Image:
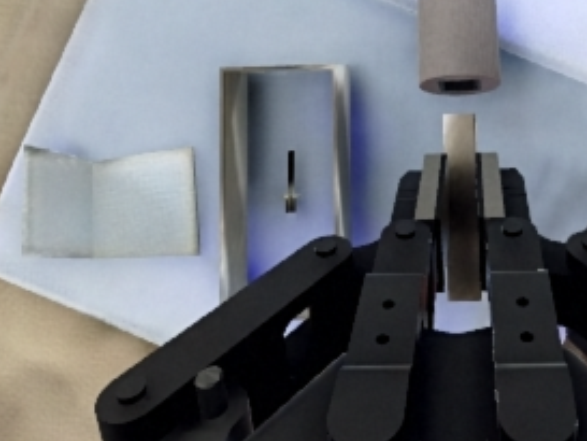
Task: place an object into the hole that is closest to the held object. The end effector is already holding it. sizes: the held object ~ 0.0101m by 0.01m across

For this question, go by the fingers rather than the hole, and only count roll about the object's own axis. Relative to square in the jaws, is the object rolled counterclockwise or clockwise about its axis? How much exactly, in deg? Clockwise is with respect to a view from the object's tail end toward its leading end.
Can't tell exactly from this view: somewhere between 8 degrees clockwise and 24 degrees counterclockwise. A closer look or another angle would help.

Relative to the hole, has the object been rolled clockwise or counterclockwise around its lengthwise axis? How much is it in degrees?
Can't tell exactly from this view: probably between 25 degrees clockwise and 7 degrees counterclockwise. A closer look or another angle would help.

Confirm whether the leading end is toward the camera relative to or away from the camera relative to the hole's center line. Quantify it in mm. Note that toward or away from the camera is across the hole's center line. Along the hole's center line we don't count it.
Unclear from this view: probably between 10.0 mm toward and 2.0 mm away. I'd look again from closer, or from another side.

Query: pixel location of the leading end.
[459, 117]

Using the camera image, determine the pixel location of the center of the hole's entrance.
[459, 85]

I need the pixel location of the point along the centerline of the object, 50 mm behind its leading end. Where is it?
[465, 284]

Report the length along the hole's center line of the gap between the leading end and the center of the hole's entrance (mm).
11.0 mm

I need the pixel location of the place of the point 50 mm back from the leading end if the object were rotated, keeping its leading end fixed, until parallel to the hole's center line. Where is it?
[465, 284]

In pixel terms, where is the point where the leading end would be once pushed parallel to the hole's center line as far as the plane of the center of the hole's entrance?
[458, 83]

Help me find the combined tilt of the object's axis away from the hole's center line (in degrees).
1 degree

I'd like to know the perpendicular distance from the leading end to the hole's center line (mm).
2.3 mm
